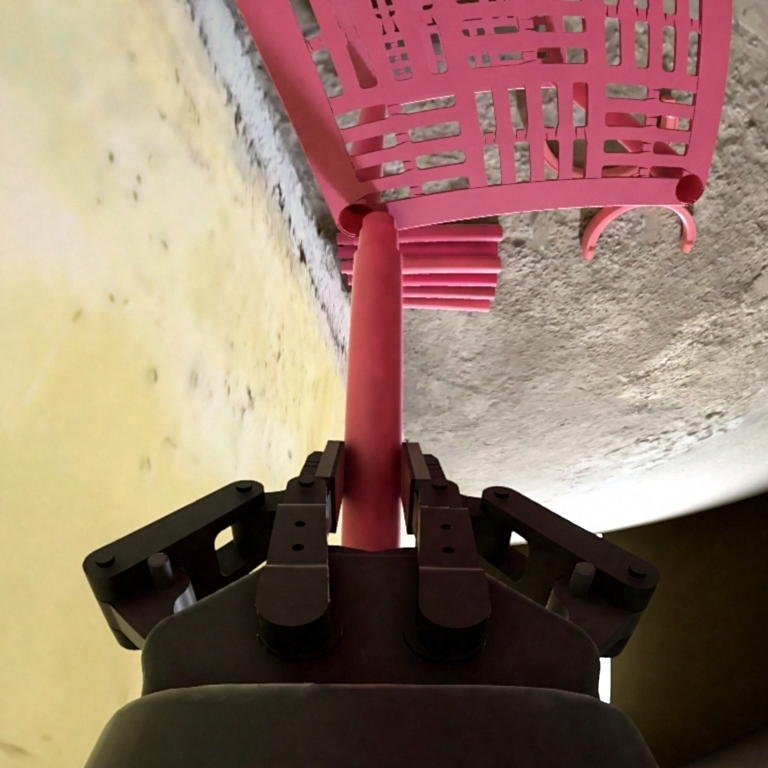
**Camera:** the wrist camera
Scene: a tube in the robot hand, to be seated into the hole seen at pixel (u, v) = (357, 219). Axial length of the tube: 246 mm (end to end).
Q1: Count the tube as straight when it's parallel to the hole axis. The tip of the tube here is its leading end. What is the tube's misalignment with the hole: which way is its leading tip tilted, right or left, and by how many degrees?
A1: Left, 2 degrees

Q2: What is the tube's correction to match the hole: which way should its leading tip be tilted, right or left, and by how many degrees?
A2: Right, 2 degrees

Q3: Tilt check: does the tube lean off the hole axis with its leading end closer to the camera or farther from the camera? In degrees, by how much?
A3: Closer, 14 deg

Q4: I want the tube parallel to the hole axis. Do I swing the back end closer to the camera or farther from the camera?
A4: Closer

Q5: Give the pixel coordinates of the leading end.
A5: (379, 222)

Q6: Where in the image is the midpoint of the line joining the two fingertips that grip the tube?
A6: (372, 469)

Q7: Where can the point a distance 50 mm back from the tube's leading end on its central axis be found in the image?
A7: (376, 300)

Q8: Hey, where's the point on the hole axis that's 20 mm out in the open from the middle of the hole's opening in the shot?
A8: (355, 240)

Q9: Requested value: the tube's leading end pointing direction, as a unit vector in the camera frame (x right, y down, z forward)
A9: [0.02, -0.96, 0.29]

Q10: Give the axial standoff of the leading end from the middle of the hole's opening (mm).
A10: 2.8 mm

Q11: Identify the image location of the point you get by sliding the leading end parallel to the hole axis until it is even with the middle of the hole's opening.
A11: (379, 219)

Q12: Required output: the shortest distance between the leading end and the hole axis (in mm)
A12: 12.0 mm
